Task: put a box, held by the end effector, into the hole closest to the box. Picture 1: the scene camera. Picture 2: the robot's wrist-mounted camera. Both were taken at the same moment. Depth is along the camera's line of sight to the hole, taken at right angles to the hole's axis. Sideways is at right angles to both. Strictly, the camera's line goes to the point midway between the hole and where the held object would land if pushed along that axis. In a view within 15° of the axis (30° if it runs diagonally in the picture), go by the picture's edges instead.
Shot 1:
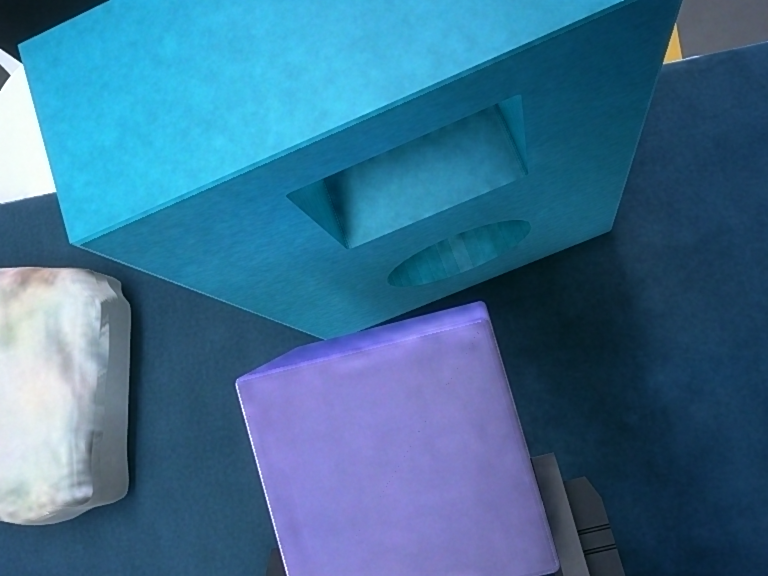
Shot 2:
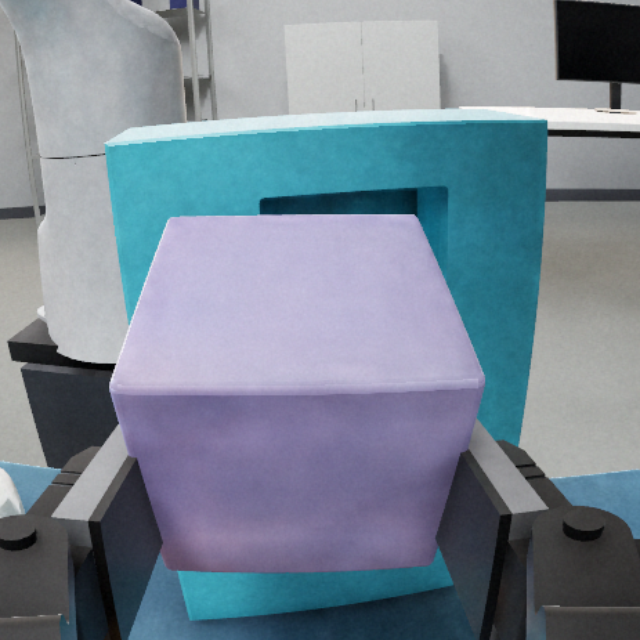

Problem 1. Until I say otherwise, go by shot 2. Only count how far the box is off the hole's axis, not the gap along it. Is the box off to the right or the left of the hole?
It's off to the left.

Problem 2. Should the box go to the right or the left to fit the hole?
It should go to the right.

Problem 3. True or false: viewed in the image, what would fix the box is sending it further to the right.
True

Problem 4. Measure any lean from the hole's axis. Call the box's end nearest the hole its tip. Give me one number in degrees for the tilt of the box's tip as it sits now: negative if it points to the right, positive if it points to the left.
-11.5°

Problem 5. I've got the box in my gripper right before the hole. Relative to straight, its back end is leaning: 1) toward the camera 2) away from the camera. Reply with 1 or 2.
2

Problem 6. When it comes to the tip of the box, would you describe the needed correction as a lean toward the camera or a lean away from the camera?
Away

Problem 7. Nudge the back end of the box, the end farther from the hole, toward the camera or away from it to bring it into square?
Toward the camera

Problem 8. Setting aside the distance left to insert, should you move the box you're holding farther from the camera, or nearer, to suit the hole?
Farther

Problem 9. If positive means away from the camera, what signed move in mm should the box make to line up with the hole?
+13.2 mm
